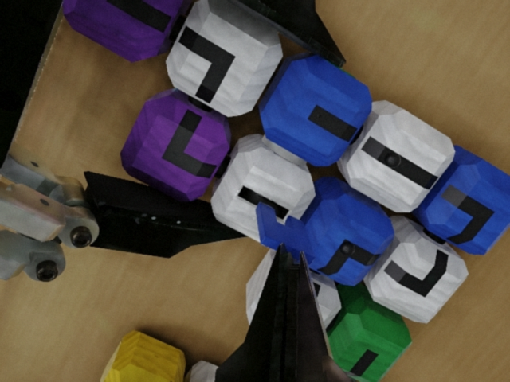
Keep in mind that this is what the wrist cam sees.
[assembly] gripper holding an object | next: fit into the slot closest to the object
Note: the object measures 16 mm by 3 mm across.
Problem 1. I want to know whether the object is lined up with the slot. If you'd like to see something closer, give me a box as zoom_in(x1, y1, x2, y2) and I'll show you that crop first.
zoom_in(200, 140, 330, 270)
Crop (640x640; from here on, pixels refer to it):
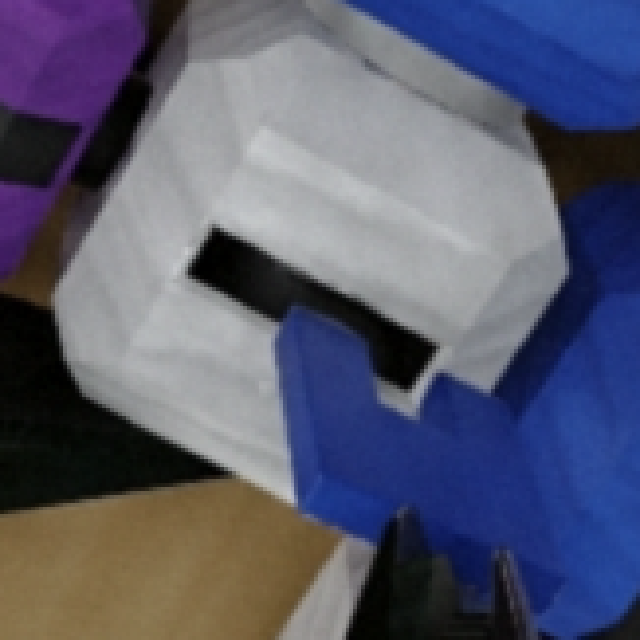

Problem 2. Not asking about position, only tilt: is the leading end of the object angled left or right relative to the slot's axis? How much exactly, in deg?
left, 2 deg

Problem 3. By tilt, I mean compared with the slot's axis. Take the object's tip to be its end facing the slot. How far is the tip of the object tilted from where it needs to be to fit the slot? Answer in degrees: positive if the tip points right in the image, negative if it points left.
-2°

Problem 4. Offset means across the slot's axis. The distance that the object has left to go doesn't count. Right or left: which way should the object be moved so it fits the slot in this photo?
left

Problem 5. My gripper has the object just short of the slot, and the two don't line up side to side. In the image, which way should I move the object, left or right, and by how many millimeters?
Left, 4.2 mm

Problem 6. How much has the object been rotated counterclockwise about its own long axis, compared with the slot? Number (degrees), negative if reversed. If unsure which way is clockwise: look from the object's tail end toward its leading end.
2

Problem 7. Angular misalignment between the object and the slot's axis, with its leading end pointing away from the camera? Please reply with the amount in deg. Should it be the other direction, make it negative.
-6

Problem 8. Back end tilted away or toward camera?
away

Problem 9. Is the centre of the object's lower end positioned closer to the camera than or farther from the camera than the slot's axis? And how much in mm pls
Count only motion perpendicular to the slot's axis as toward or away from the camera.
farther, 3.1 mm

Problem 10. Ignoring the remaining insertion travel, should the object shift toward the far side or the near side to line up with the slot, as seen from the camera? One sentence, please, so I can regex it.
It should shift toward the near side.
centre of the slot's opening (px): (313, 312)
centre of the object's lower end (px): (386, 353)
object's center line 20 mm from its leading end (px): (429, 525)
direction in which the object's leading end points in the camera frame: [-0.07, -0.44, 0.90]
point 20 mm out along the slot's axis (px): (329, 445)
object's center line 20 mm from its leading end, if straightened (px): (414, 493)
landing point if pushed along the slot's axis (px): (385, 347)
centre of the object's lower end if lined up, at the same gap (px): (314, 319)
